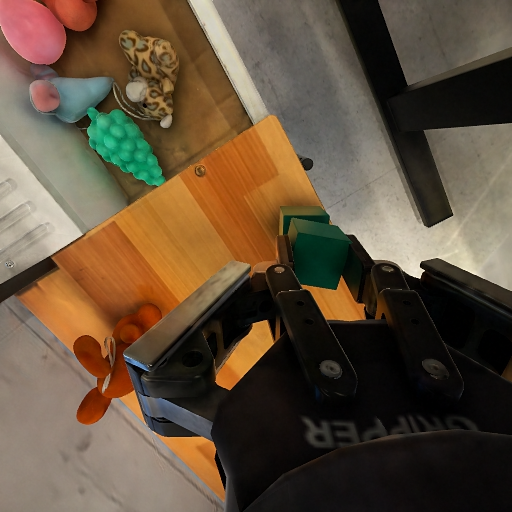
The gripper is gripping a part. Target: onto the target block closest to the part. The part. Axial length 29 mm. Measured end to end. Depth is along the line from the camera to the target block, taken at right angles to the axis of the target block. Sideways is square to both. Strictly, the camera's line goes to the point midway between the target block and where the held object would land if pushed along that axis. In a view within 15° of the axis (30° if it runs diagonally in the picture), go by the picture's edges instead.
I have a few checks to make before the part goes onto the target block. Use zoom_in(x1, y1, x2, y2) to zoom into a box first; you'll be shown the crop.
zoom_in(240, 180, 340, 280)
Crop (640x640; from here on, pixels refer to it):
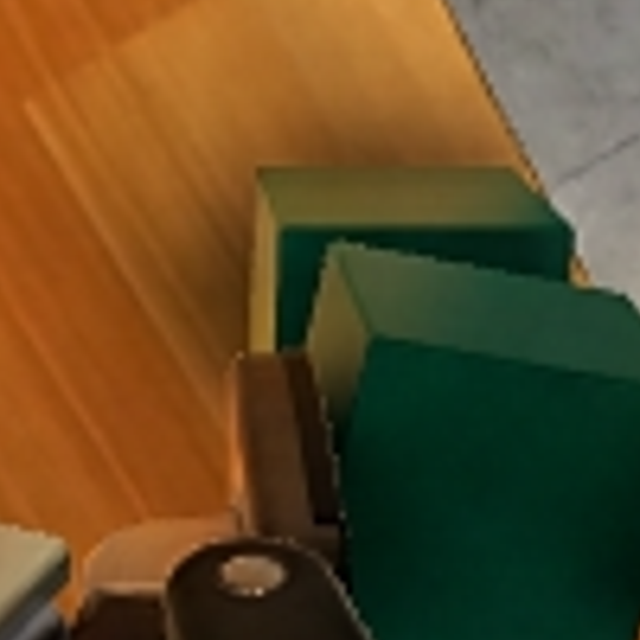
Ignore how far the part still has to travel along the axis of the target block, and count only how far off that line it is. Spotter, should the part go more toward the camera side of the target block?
Yes
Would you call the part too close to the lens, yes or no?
No
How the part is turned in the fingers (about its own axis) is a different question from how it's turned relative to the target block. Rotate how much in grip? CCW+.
+12°
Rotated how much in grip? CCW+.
-12°
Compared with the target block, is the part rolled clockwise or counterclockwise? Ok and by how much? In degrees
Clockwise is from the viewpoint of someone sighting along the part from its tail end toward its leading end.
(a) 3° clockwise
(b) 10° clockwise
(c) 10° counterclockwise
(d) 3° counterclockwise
b
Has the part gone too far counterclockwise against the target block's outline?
No
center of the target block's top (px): (418, 371)
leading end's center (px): (440, 407)
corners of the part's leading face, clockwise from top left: (329, 238), (627, 292), (544, 565), (262, 518)
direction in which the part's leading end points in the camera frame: [0.00, -0.39, 0.92]
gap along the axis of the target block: 7.1 mm
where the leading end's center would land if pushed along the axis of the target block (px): (428, 384)
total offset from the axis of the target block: 1.8 mm
